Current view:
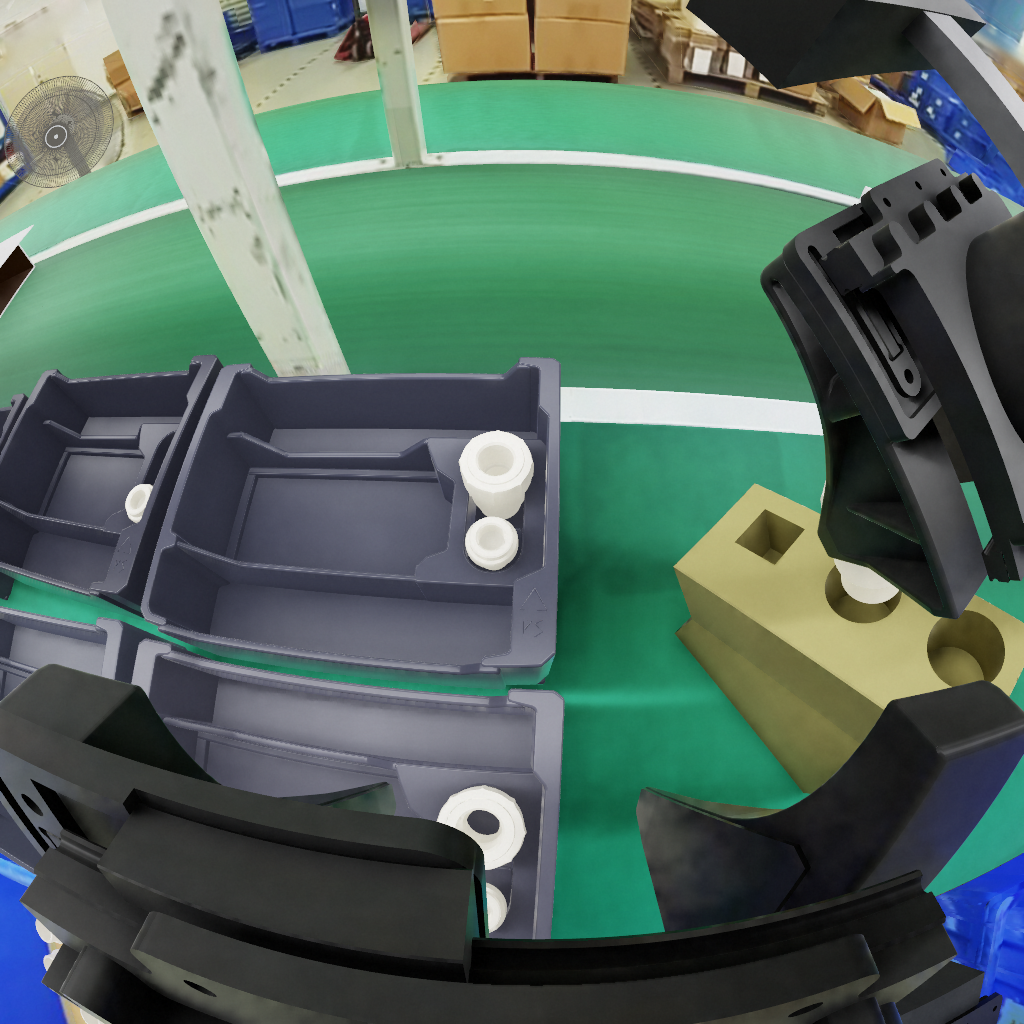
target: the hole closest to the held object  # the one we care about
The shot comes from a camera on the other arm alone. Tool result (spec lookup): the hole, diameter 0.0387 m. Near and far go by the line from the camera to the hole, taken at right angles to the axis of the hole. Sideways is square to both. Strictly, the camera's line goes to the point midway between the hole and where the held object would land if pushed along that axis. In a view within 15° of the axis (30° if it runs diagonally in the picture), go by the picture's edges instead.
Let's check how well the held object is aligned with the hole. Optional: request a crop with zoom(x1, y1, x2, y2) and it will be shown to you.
zoom(780, 480, 940, 640)
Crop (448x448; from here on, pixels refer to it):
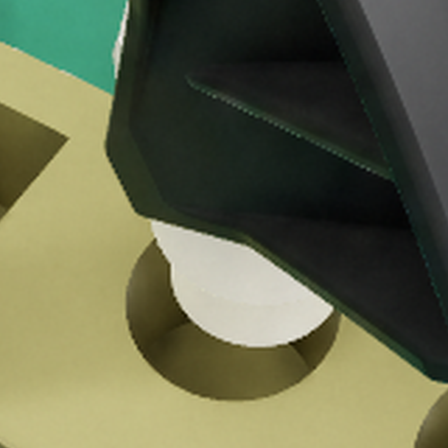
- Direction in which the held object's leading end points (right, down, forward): [0.45, 0.69, 0.58]
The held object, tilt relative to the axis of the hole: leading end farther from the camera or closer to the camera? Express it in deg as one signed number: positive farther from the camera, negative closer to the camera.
-1.0
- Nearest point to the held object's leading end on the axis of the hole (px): [237, 268]
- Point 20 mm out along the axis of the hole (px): [241, 227]
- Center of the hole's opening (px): [234, 301]
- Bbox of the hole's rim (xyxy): [126, 208, 342, 401]
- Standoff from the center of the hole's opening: 9.1 mm
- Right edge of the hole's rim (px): [341, 312]
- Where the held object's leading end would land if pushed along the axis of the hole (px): [253, 303]
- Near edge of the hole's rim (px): [219, 400]
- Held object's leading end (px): [257, 271]
